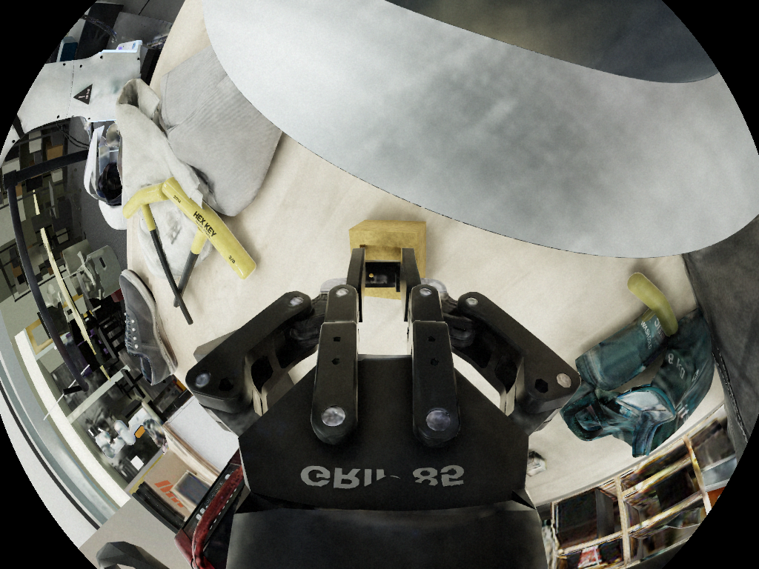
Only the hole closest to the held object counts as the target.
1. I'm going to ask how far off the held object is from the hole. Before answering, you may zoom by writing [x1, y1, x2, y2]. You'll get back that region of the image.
[350, 220, 460, 330]
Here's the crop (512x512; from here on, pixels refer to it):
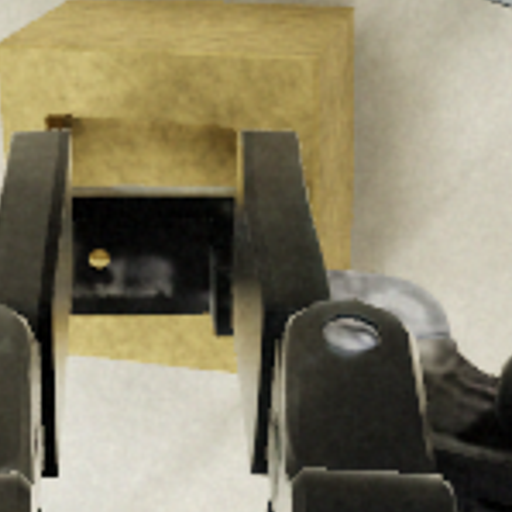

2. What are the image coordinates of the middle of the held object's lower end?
(150, 249)

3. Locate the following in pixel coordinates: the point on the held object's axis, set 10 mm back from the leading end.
(152, 280)

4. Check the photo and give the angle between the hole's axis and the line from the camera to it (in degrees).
28 degrees

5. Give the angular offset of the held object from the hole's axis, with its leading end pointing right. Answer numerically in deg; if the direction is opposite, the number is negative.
-19

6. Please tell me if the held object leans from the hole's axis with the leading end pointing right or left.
left

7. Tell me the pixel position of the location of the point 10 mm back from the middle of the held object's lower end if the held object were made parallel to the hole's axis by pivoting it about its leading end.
(124, 282)

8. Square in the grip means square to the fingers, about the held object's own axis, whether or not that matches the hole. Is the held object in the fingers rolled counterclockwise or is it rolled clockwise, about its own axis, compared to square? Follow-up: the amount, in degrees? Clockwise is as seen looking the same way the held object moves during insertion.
counterclockwise, 2 degrees

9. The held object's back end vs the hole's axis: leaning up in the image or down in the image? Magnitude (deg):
up, 3 degrees

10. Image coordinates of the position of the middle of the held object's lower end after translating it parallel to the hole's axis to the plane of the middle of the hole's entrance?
(178, 212)

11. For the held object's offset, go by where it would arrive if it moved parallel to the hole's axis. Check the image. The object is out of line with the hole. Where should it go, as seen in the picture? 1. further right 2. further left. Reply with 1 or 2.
2

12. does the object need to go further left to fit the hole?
yes

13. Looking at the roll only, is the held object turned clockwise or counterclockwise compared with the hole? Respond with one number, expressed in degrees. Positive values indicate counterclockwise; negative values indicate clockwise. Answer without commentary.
-2

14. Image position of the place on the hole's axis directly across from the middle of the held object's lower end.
(112, 228)

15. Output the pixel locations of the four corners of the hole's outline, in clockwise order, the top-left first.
(44, 114), (237, 125), (240, 273), (55, 256)

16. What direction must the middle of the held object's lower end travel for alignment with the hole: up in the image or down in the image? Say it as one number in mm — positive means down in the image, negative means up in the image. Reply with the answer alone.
-2.1

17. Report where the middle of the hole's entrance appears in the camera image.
(142, 193)

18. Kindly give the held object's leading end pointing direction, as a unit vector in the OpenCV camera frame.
[-0.01, -0.40, 0.92]
